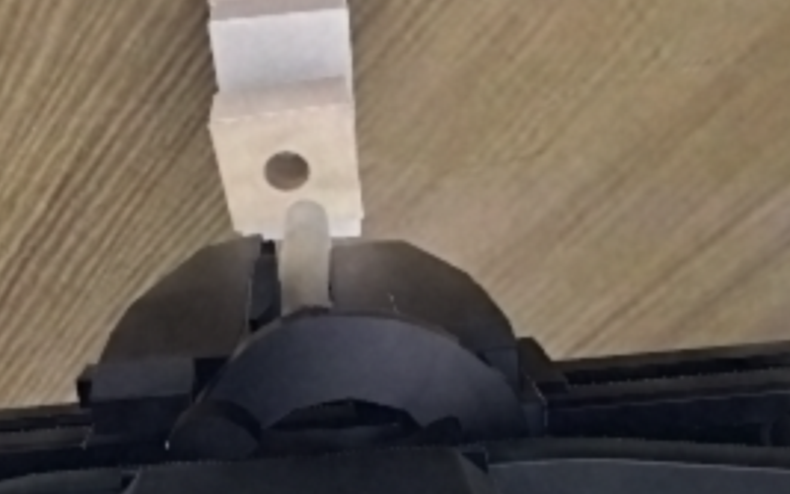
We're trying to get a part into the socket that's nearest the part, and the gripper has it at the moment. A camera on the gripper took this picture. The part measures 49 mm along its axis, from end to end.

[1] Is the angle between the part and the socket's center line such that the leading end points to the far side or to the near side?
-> far side
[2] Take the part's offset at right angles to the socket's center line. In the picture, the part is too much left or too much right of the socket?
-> Too much right
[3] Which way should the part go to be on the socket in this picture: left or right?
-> left
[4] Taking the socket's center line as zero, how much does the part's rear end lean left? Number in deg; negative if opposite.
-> 0
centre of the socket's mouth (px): [286, 172]
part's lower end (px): [305, 220]
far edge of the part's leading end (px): [305, 241]
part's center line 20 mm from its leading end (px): [307, 257]
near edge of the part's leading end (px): [305, 199]
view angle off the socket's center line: 30 deg
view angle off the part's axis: 18 deg
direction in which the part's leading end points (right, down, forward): [0.10, -0.27, 0.96]
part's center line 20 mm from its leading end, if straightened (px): [307, 284]
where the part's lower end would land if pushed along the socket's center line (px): [304, 172]
